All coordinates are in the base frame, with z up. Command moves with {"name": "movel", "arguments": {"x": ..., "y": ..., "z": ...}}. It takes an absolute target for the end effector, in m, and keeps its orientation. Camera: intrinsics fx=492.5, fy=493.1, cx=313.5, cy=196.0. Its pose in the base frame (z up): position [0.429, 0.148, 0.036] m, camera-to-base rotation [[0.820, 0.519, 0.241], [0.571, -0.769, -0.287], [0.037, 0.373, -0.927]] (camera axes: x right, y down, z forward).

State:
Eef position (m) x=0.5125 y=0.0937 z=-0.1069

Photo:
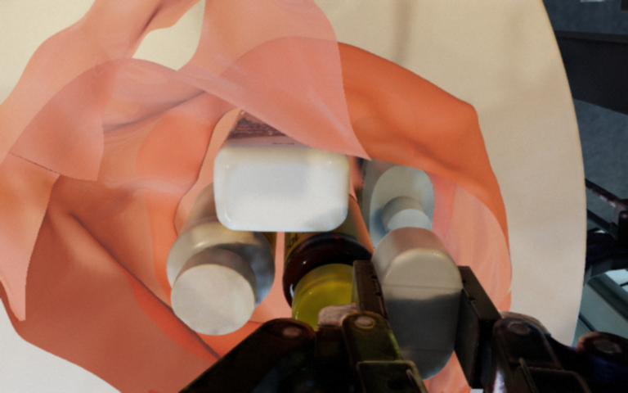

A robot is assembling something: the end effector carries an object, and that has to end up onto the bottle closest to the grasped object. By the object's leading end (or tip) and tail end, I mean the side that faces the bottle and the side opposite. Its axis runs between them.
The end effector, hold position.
{"name": "movel", "arguments": {"x": 0.5125, "y": 0.0937, "z": -0.1069}}

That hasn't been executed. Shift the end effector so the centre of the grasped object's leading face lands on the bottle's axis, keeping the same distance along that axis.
{"name": "movel", "arguments": {"x": 0.5154, "y": 0.1032, "z": -0.1069}}
